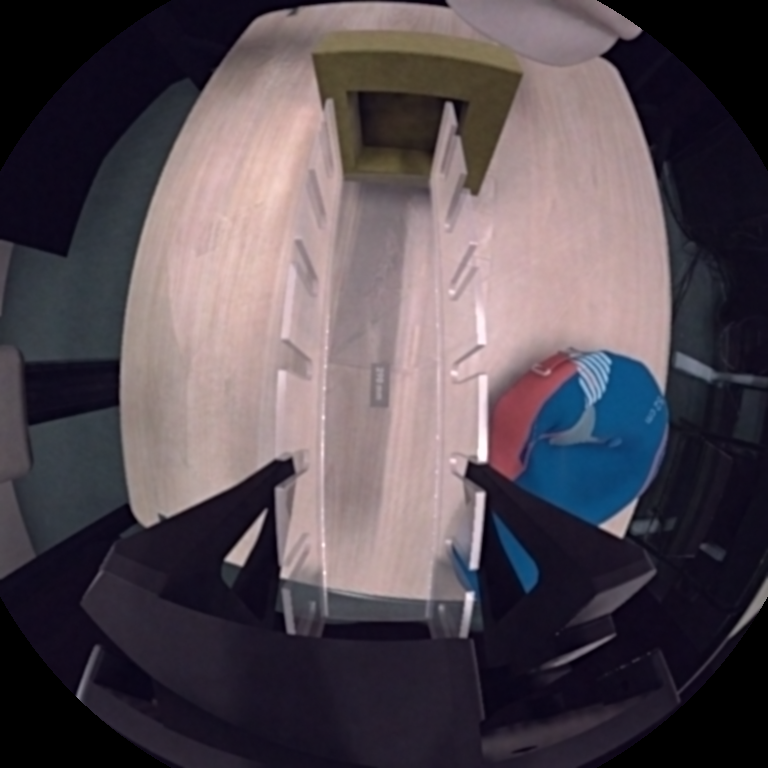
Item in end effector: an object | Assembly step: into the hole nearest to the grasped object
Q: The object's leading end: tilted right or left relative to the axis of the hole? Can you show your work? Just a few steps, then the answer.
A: Leading end at (387, 140)
50 mm back along its center line: (386, 194)
If it were straight, that would be at (376, 193)
The difference has a component of 9.8 px right
At about 1.88 px/mm, that's 9.8 / 1.88 = 5.2 mm
Its back end leans asin(5.2 / 50) = 6° that way, so its leading end points left
Answer: left
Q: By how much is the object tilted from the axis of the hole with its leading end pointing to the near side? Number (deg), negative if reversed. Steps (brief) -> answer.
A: Leading end at (387, 140)
50 mm back along its center line: (386, 194)
If it were straight, that would be at (376, 193)
The difference has a component of 0.0 px to the near side
At about 1.19 px/mm, that's 0.0 / 1.19 = 0.0 mm
Its back end leans asin(0.0 / 50) = 0° that way
Answer: 0
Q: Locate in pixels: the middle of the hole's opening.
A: (405, 136)
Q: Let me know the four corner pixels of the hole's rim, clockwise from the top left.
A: (345, 90), (469, 101), (450, 179), (355, 170)
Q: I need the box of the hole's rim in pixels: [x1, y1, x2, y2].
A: [345, 90, 469, 179]
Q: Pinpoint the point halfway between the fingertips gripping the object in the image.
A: (380, 467)
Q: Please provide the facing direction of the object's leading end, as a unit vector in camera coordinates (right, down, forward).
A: [0.02, -0.99, 0.11]
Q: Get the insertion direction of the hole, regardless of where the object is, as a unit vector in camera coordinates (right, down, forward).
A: [0.13, -0.98, 0.12]
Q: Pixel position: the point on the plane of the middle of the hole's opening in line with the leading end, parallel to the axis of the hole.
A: (389, 134)
